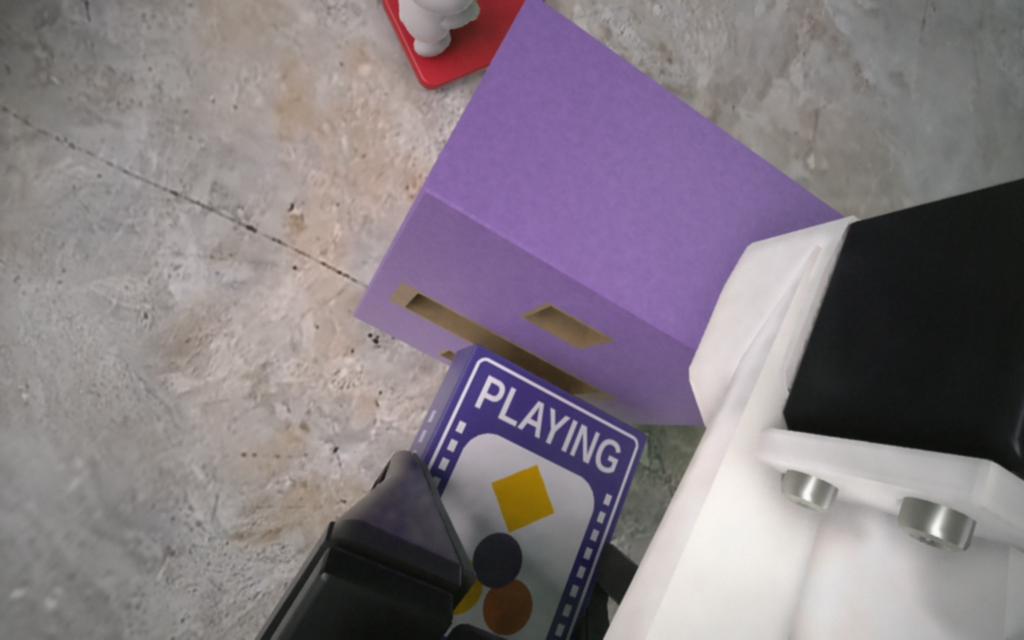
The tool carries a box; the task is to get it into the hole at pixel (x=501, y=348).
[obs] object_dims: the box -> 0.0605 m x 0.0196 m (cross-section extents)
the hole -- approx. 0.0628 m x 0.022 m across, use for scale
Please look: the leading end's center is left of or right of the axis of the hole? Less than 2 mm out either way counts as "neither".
right
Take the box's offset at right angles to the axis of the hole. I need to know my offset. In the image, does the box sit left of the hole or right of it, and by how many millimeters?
Right of it, 19.5 mm
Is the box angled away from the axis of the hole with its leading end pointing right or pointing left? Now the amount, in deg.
right, 0.1°
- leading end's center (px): [552, 392]
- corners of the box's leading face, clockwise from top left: [457, 349], [476, 341], [649, 435], [615, 433]
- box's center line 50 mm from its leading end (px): [484, 555]
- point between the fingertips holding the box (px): [495, 517]
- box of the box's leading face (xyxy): [457, 341, 649, 435]
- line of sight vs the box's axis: 77.6°
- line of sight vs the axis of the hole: 75.9°
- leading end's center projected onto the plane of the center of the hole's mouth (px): [560, 374]
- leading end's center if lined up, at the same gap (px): [493, 366]
